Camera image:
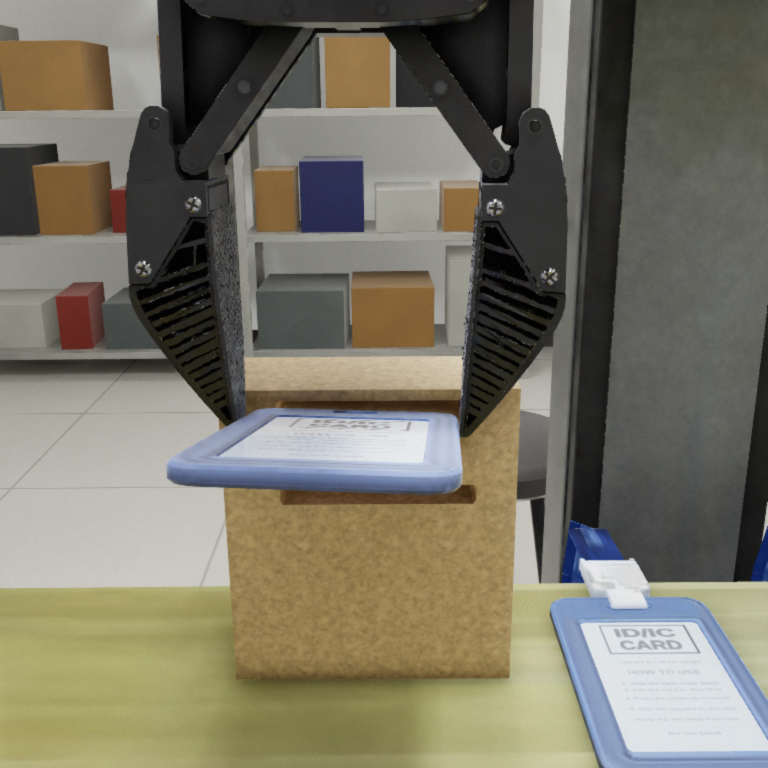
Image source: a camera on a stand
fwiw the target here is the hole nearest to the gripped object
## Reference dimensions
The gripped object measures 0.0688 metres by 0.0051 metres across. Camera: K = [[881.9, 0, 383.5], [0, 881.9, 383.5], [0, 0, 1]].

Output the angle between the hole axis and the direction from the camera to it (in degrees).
19°

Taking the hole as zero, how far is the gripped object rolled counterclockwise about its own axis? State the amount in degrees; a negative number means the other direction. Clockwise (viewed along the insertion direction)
-1

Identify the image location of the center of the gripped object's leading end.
[357, 416]

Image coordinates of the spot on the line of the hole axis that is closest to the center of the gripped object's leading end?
[376, 416]

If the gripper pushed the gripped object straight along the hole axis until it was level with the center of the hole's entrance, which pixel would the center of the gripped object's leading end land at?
[358, 411]

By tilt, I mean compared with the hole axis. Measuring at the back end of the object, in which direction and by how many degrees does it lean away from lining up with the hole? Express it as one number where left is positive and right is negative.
+5°

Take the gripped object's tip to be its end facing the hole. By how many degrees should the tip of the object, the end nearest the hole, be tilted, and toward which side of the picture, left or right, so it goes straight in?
5° to the left

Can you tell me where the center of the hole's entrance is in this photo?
[377, 410]

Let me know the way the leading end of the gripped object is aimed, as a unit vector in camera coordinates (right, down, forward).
[0.07, -0.09, 0.99]

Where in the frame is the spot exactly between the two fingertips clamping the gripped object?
[349, 452]

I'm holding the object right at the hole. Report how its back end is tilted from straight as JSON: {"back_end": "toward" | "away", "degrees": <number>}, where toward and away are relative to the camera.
{"back_end": "toward", "degrees": 12}

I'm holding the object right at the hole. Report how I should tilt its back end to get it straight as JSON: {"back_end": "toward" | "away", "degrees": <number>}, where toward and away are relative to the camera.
{"back_end": "away", "degrees": 12}

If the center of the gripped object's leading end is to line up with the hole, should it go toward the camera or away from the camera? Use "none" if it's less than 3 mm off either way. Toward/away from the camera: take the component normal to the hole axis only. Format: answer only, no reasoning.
none
